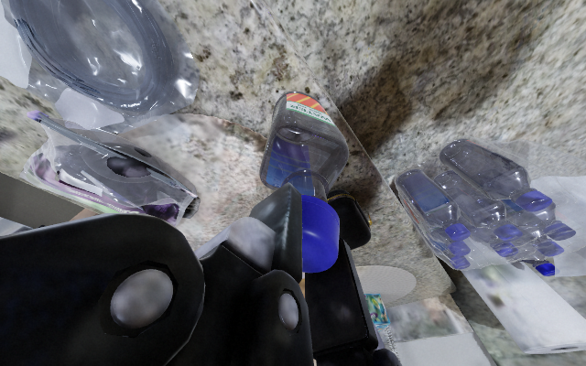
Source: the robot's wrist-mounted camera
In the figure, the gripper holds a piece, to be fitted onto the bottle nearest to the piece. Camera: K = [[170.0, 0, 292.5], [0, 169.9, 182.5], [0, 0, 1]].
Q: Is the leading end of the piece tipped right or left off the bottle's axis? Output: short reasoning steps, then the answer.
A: Leading end at x=305, y=219
10 mm back along its center line: x=301, y=237
If it were straight, that would be at x=307, y=238
The difference has a component of 5.7 px left
At about 2.39 px/mm, that's 5.7 / 2.39 = 2.4 mm
Its tail end leans asin(2.4 / 10) = 14° that way, so its leading end points right
Answer: Right

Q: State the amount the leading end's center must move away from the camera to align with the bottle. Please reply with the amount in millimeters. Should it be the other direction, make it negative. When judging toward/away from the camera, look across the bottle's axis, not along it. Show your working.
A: Leading end at x=305, y=219, bottle at x=306, y=207
Gap along the axis ≈ 17.4 mm
Pushed straight on, it lands at x=303, y=194
Its miss has a component of 13.6 px closer to the camera
Scale that way ≈ 1.27 px/mm
Offset = 13.6 / 1.27 = 10.7 mm
Answer: 10.7
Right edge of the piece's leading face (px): x=339, y=223
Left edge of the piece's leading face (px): x=274, y=215
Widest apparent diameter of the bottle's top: 44 px
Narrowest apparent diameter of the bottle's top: 30 px
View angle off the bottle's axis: 47 degrees
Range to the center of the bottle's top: 10.1 cm
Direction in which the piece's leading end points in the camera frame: [0.23, -0.59, 0.77]
